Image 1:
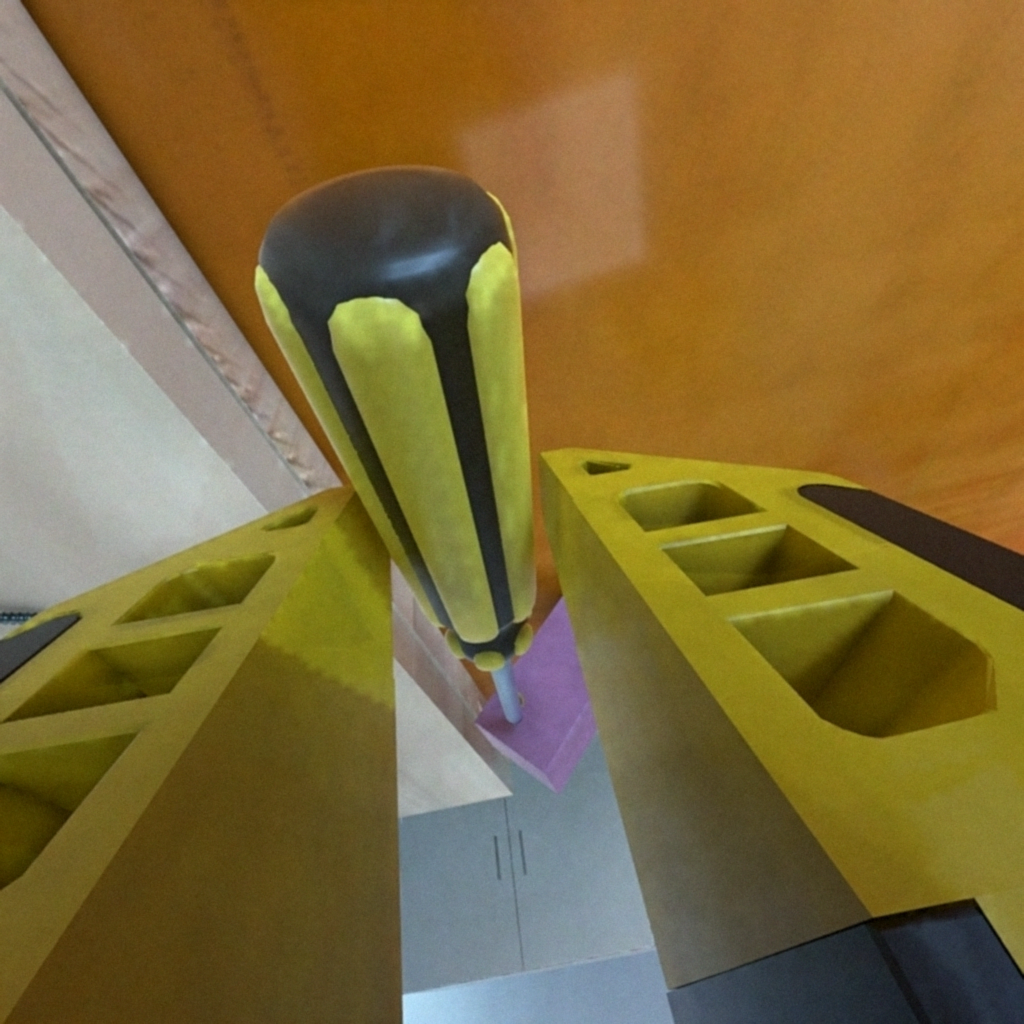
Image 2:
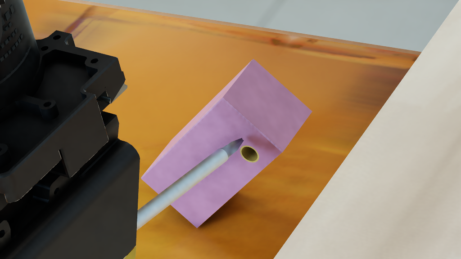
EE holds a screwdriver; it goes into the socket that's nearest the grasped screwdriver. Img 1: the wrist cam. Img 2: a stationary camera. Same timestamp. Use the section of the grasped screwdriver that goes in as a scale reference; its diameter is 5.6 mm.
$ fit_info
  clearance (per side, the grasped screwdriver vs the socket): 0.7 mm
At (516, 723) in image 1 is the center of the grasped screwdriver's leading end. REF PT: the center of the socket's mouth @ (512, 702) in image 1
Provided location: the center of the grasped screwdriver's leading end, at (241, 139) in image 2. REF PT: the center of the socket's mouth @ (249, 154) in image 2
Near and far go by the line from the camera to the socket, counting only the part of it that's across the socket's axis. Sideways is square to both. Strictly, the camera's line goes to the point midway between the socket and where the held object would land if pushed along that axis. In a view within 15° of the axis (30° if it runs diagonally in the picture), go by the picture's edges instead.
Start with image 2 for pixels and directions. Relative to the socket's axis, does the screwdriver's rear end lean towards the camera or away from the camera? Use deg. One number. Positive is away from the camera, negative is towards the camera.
-1
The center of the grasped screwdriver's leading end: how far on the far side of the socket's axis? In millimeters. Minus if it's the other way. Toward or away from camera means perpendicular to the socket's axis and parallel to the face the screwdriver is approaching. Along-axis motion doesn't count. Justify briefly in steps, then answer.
Image 2: leading end at (241, 139), socket at (249, 154)
Image 1: leading end at (516, 723), socket at (512, 702)
Let g be the gap along the axis, d the offset away from image 2's camera, and s the offset to the right in image 2
s ≈ -5.6 mm
In image 2 it looks -2.7 mm out along the axis: 0.73 g + 0.68 d = -2.7
In image 1 it looks -2.5 mm across the axis (right is positive): 0.86 d - 0.5 s = -2.5
Solving: g = 2.0 mm, d = -6.2 mm
Answer: -6.2
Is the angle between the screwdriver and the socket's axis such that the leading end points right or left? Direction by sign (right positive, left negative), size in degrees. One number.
11
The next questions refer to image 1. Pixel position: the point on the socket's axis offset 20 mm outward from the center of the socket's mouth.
(498, 679)
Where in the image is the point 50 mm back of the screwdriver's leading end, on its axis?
(503, 677)
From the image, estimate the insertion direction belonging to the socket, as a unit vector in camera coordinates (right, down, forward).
[0.23, 0.65, 0.72]
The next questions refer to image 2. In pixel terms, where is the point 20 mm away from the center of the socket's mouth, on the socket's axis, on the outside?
(226, 185)
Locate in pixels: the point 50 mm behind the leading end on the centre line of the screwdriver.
(162, 200)
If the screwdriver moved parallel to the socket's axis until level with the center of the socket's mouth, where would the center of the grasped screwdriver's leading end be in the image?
(244, 136)
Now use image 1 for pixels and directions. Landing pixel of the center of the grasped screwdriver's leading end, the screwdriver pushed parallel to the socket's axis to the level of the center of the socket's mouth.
(517, 725)
